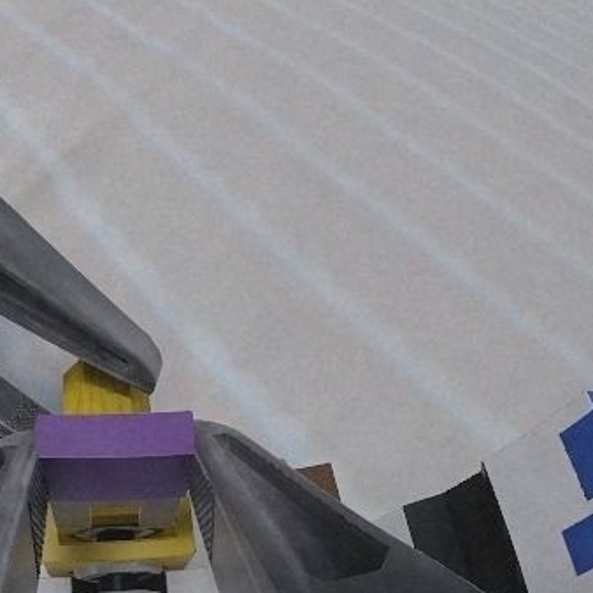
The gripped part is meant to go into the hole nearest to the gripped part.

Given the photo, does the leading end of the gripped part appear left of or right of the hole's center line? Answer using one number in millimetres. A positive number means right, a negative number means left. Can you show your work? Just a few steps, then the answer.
Lower end at (115, 525), hole at (117, 529)
Gap along the axis ≈ 2.4 mm
Pushed straight in, it lands at (115, 527)
Its miss has a component of 2.1 px left
Scale that way ≈ 4.77 px/mm
Offset = 2.1 / 4.77 = 0.4 mm
Answer: -0.4
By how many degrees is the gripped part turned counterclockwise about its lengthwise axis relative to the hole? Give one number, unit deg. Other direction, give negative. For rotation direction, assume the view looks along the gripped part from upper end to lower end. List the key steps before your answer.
Across its lower end, its midline runs from (60, 525) to (169, 522)
Matched to the hole, that would run from (60, 527) to (169, 521)
So it's rolled about 2° clockwise
Answer: -2
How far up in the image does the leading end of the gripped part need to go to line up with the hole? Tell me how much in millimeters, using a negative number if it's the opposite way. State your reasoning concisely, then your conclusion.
Lower end at (115, 525), hole at (117, 529)
Gap along the axis ≈ 2.4 mm
Pushed straight in, it lands at (115, 527)
Its miss has a component of 1.3 px up in the image
Scale that way ≈ 4.26 px/mm
Offset = 1.3 / 4.26 = 0.3 mm
Answer: -0.3
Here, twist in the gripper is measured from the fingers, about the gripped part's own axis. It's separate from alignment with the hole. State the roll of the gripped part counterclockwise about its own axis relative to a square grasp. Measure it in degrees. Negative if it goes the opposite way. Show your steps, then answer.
Across its lower end, its midline runs from (60, 525) to (169, 522)
Square in the fingers, that would run from (60, 526) to (169, 521)
So it's rolled about 2° clockwise
Answer: -2
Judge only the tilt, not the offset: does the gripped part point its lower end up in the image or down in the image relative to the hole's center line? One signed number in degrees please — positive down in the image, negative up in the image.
5
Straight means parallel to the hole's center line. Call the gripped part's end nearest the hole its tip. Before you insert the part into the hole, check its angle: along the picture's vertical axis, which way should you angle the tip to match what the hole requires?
Up
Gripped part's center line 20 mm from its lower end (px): (115, 490)
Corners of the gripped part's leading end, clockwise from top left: (61, 519), (169, 517), (170, 528), (60, 531)
